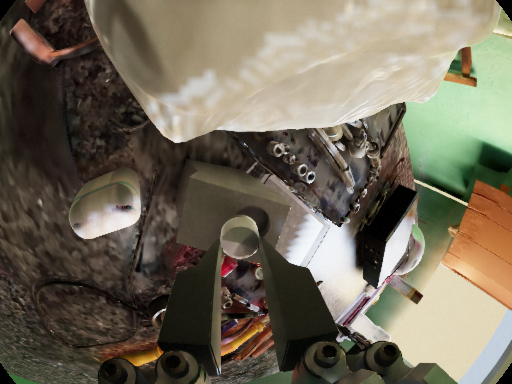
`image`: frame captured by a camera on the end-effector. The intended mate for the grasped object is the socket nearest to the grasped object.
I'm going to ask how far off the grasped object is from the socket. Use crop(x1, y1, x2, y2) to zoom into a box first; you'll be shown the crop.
crop(200, 170, 300, 270)
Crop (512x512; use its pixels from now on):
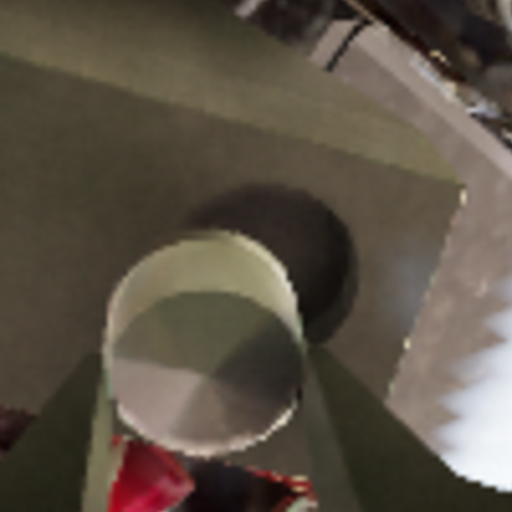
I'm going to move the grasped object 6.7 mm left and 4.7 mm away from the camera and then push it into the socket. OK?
No. That move goes the wrong way. Swing the grasped object's rear end 4.2° toward the camera, pivoting on its leading end. Move the grasped object 6.7 mm right and 4.7 mm away from the camera. Then slide it straight in.
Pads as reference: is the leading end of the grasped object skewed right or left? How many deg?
0.1° right
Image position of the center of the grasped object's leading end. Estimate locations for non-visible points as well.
(201, 310)
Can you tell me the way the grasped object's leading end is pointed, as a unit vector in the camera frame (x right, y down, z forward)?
[-0.10, -0.30, 0.95]
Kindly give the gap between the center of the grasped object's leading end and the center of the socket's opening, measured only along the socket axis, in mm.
18.5
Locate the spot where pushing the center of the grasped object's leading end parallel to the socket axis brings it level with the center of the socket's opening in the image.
(200, 245)
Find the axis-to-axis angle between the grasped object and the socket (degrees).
4.2
